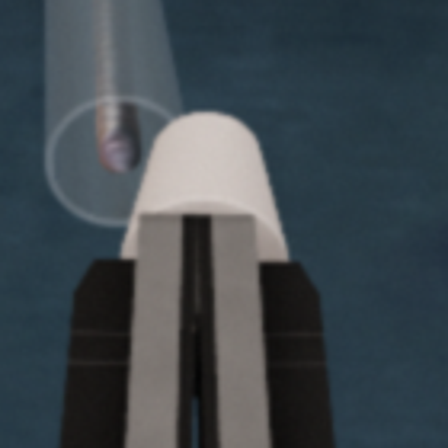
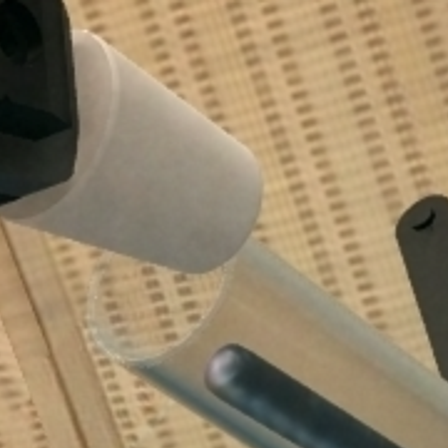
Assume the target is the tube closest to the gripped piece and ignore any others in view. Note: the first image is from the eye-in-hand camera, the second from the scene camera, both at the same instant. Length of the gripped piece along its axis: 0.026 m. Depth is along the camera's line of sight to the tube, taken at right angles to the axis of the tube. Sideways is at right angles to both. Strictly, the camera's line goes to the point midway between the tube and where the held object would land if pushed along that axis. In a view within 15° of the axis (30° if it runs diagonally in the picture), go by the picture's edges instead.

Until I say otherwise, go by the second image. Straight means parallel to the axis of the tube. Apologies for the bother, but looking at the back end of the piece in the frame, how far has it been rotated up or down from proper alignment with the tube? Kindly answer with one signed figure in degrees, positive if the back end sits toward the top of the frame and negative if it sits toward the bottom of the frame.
-8°
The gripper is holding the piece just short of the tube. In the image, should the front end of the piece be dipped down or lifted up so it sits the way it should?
down
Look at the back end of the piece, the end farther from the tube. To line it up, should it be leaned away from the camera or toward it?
Toward it
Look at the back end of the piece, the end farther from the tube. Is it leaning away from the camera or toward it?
Away
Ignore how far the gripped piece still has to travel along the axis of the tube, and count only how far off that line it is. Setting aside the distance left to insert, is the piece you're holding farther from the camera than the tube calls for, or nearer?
Nearer
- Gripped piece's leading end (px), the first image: x=206, y=157
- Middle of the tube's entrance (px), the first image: x=119, y=164
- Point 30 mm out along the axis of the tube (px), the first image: x=132, y=274
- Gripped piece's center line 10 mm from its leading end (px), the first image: x=205, y=197
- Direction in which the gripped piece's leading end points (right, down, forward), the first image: [0.01, -0.61, 0.79]
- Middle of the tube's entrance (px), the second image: x=156, y=279
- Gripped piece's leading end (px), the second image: x=215, y=210
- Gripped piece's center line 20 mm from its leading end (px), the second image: x=83, y=144
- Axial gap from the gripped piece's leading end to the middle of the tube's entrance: 5.4 mm
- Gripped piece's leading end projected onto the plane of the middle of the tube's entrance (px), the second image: x=243, y=232
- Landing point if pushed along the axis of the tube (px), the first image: x=202, y=140
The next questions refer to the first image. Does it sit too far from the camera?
No.
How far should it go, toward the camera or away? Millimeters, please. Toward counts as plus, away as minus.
-1.5 mm
